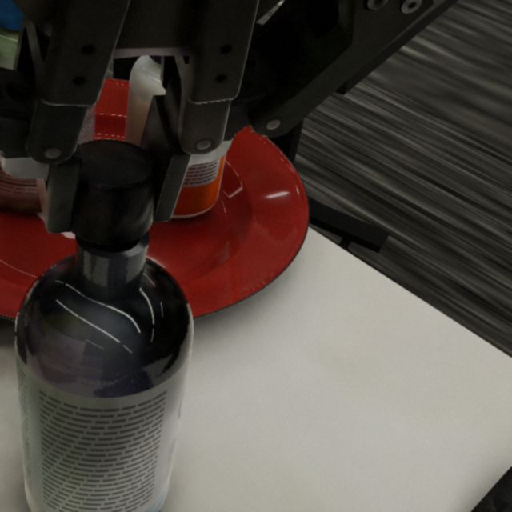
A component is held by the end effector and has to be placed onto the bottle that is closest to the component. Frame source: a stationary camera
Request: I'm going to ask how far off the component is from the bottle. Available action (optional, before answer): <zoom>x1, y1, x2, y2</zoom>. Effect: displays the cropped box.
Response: <zoom>40, 150, 190, 300</zoom>
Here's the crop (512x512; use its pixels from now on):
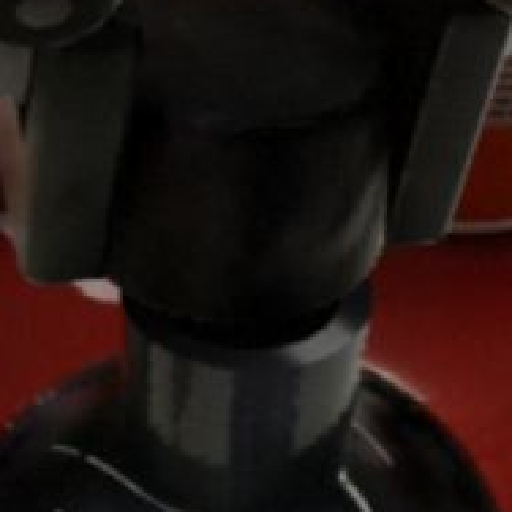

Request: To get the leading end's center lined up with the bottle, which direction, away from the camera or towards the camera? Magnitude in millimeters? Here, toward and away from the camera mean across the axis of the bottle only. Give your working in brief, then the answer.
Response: Leading end at (233, 229), bottle at (247, 289)
Gap along the axis ≈ 2.1 mm
Pushed straight on, it lands at (232, 247)
Its miss has a component of 41.5 px away from the camera
Scale that way ≈ 6.86 px/mm
Offset = 41.5 / 6.86 = 6.0 mm
Answer: Towards, 6.0 mm

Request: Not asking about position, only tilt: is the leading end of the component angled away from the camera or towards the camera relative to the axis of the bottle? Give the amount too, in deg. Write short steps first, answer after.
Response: If it were straight, the component would be seen about 53° from end-on
It's seen about 51° from end-on
Its rear end leans 53 - 51 = 2° towards the camera, so its leading end points away from the camera
Answer: Away, 2°

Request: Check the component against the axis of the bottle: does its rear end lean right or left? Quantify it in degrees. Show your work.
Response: Leading end at (233, 229)
20 mm back along its center line: (240, 44)
If it were straight, that would be at (244, 42)
The difference has a component of 3.8 px left
At about 11.96 px/mm, that's 3.8 / 11.96 = 0.3 mm
Its rear end leans asin(0.3 / 20) = 1° that way, so its leading end points right
Answer: Left, 1°

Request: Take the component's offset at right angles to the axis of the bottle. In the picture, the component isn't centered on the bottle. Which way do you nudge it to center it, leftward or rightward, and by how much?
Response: Rightward, 1.5 mm

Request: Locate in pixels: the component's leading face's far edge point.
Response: (239, 140)

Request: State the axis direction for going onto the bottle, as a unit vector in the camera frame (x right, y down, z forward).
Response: [-0.18, 0.76, 0.62]

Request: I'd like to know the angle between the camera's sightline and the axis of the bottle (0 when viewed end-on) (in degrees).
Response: 51°

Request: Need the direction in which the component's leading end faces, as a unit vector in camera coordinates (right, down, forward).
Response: [-0.16, 0.75, 0.64]

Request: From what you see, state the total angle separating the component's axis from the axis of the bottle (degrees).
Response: 2°
